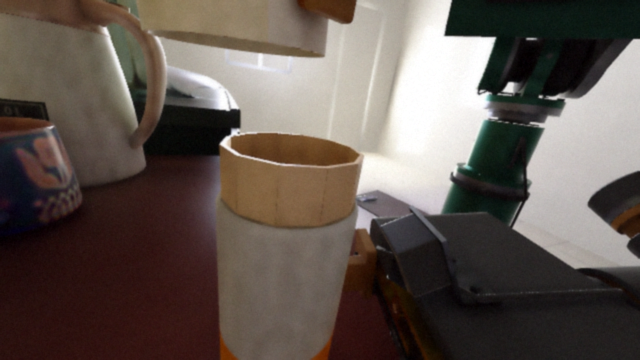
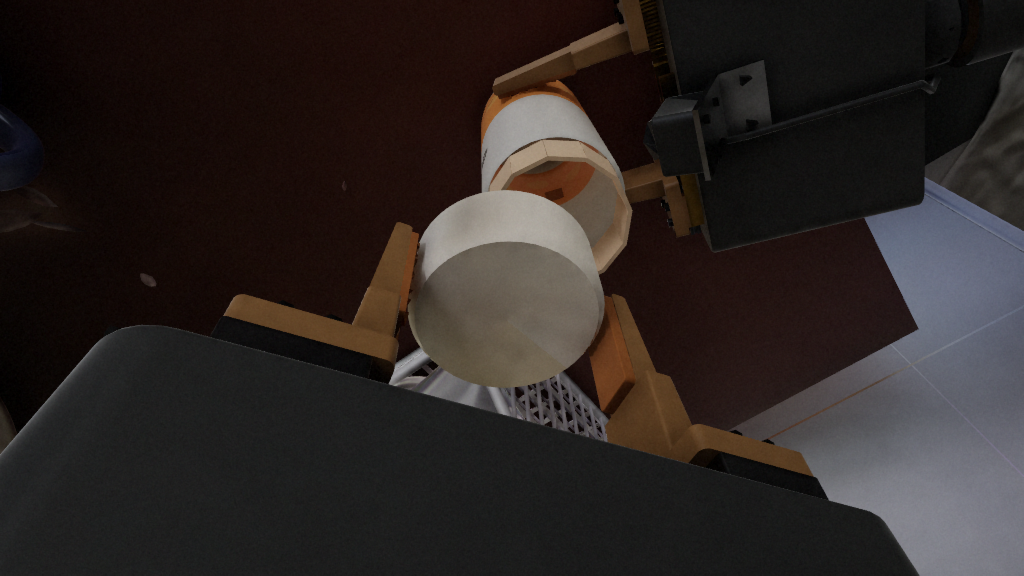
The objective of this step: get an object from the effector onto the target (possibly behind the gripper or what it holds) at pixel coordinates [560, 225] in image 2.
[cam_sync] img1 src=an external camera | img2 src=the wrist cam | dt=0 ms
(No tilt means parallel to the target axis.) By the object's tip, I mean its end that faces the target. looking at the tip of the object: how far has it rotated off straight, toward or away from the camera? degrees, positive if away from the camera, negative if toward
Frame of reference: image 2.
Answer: -5°
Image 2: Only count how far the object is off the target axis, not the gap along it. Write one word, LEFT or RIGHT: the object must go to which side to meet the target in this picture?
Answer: RIGHT
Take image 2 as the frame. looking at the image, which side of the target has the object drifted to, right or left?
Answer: left
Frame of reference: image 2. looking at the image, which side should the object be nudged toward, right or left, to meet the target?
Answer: right
